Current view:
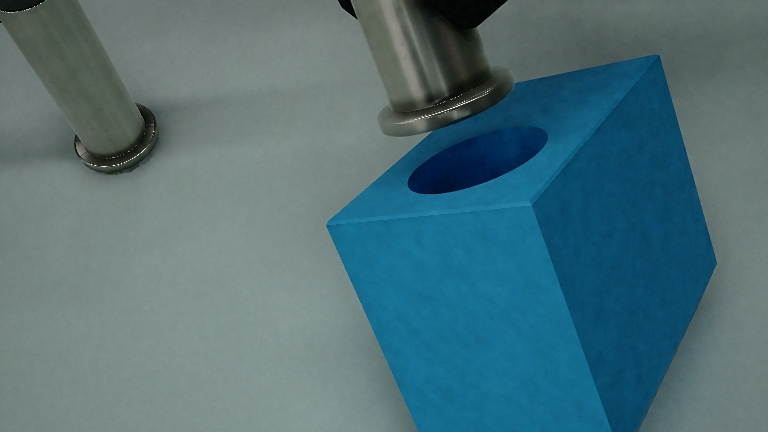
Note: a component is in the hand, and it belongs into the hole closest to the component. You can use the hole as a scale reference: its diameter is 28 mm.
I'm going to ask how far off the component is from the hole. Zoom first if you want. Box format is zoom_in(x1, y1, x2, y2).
zoom_in(300, 0, 610, 310)
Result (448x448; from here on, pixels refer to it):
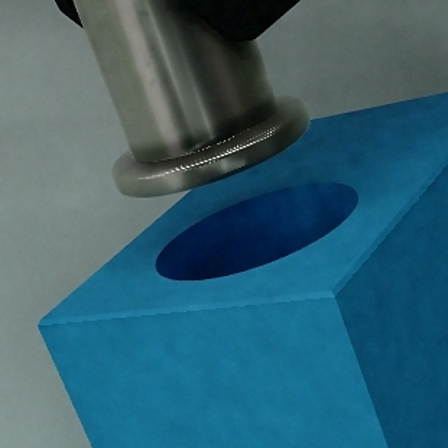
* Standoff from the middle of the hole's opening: 11.3 mm
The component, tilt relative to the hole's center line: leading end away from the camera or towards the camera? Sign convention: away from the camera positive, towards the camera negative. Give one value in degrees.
-1
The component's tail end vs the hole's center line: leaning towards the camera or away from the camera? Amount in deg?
Away, 1°
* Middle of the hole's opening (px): (254, 229)
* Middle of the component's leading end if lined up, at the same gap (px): (225, 150)
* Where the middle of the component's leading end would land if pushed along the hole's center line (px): (243, 235)
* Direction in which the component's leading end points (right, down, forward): [0.35, 0.88, 0.32]
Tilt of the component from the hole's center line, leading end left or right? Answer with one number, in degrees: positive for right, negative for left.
-1
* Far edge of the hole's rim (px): (243, 200)
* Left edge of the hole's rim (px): (155, 267)
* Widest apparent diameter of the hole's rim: 215 px
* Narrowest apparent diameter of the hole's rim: 67 px
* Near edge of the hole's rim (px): (268, 263)
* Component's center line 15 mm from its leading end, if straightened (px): (172, 46)
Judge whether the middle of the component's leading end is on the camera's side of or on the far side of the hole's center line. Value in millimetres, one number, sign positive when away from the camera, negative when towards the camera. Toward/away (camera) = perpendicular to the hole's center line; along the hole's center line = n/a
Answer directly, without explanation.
-0.8
